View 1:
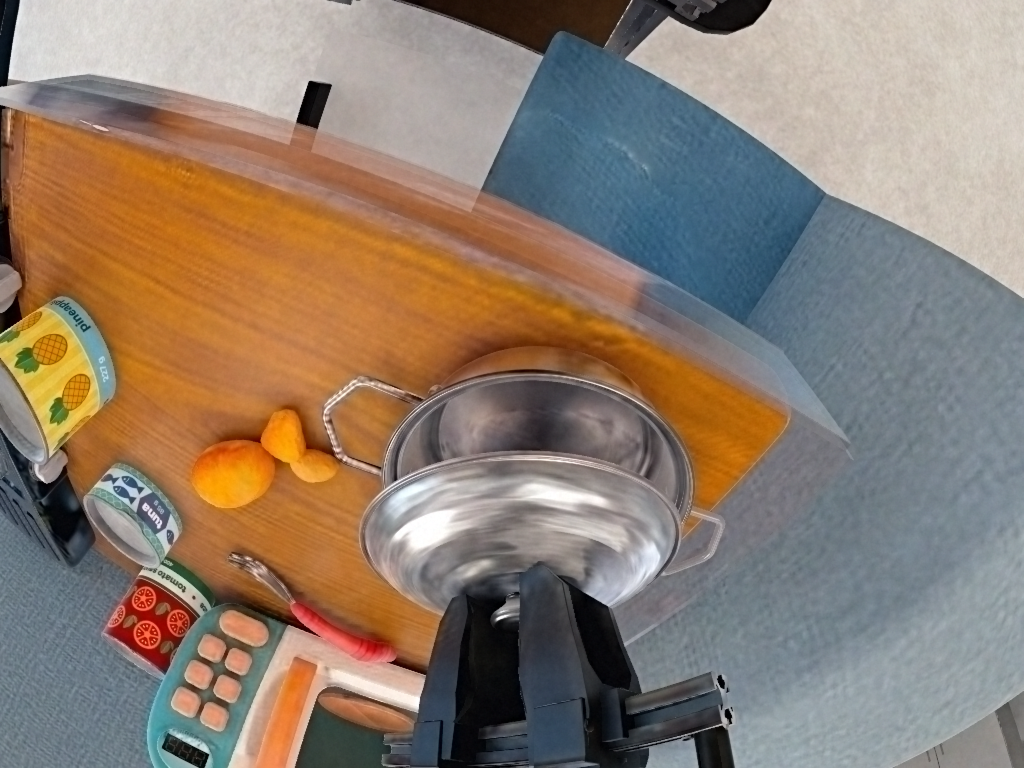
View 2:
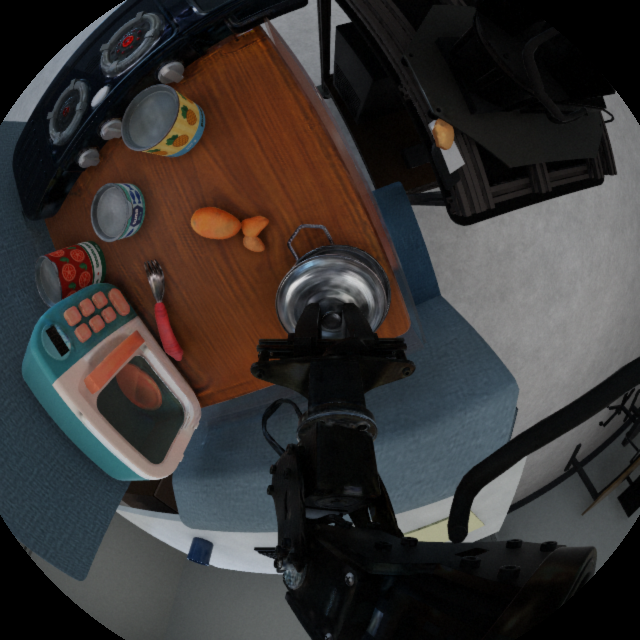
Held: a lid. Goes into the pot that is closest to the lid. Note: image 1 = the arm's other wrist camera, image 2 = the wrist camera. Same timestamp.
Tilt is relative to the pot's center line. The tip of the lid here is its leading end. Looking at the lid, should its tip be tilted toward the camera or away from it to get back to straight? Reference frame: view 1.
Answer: away
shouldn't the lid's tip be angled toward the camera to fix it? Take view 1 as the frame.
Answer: no
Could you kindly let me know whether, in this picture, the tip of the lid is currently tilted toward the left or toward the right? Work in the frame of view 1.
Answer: The tip is tilted toward the left.
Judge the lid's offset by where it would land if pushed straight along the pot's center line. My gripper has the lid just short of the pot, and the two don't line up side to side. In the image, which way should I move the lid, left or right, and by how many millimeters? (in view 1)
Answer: Right, 3 mm
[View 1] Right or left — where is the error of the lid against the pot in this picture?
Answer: Left
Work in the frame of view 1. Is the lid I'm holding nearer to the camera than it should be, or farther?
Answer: It's farther than it should be.
